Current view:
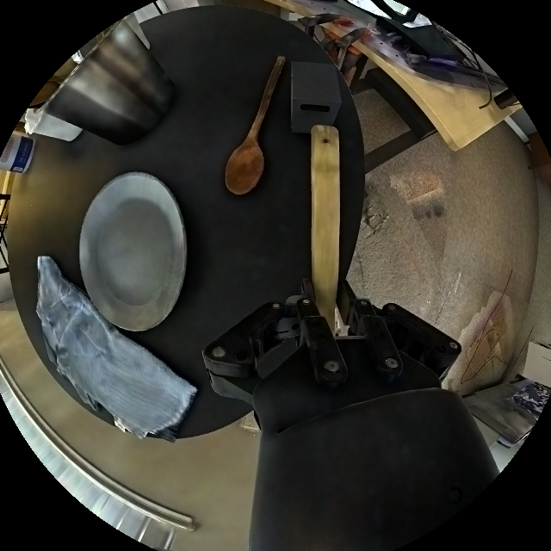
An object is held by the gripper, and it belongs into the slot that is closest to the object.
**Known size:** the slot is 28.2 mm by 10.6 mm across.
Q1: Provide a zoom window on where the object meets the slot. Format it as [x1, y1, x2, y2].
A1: [250, 60, 410, 220]
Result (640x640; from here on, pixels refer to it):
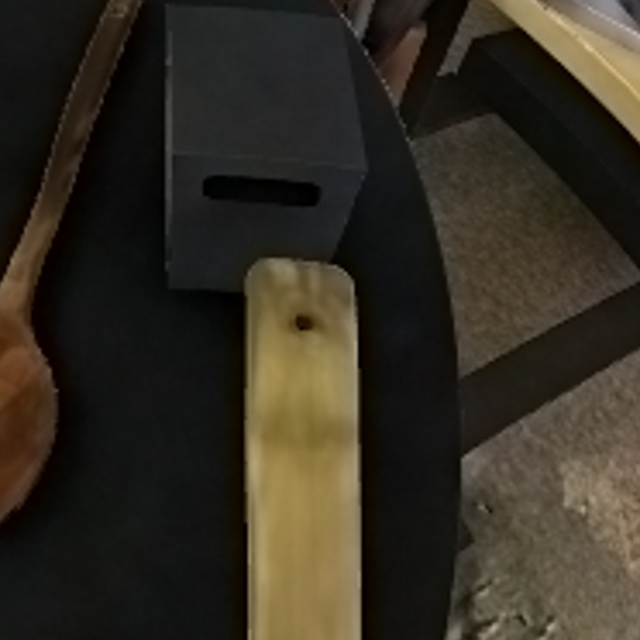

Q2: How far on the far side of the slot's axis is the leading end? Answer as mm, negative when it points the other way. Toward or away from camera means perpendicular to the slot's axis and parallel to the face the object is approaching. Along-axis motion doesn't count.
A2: 5

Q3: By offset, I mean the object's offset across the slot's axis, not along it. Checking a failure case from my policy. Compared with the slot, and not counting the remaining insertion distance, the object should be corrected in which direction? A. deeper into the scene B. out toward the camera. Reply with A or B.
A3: B

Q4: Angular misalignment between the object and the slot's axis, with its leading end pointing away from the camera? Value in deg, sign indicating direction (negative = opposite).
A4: 4

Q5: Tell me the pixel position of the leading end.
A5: (299, 265)

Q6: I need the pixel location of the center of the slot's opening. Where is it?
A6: (262, 190)

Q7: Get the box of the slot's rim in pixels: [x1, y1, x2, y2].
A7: [201, 175, 322, 206]

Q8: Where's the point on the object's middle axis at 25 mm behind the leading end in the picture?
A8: (304, 352)

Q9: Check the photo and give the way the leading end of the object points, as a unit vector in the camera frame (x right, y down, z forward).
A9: [0.04, -1.00, -0.07]

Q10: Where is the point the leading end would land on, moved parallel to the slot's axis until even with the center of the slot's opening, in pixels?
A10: (294, 201)

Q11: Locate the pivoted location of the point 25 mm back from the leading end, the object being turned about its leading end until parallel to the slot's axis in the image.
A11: (305, 356)
